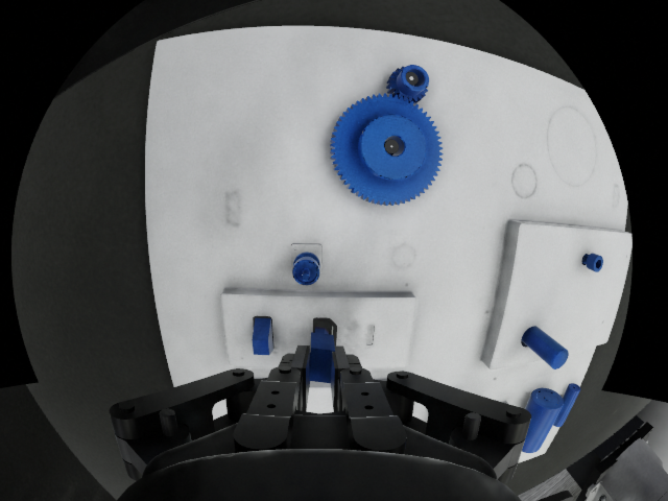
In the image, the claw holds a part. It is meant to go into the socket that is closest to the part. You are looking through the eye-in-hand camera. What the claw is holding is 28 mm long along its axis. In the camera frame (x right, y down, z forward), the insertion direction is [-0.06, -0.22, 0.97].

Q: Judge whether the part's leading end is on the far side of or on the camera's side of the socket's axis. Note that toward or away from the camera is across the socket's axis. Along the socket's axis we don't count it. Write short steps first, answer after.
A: Leading end at (320, 340), socket at (324, 335)
Gap along the axis ≈ 2.6 mm
Pushed straight in, it lands at (320, 338)
Its miss has a component of 2.5 px away from the camera
Scale that way ≈ 1.43 px/mm
Offset = 2.5 / 1.43 = 1.7 mm
=> Far side
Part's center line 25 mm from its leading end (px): (320, 363)
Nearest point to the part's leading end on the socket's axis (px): (324, 337)
